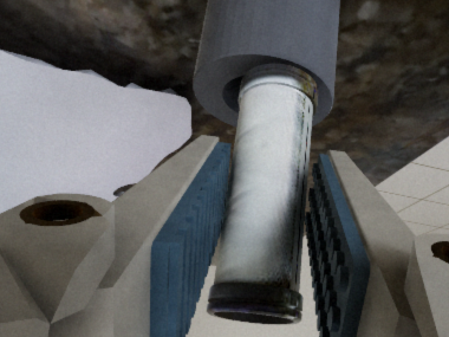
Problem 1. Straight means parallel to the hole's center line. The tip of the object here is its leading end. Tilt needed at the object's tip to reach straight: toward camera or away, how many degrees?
Toward, 3°
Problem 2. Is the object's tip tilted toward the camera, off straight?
No.
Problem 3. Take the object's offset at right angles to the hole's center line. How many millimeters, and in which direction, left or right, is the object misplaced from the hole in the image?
4.1 mm, right
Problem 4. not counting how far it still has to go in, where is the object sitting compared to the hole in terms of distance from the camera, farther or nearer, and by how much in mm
nearer, 10.3 mm
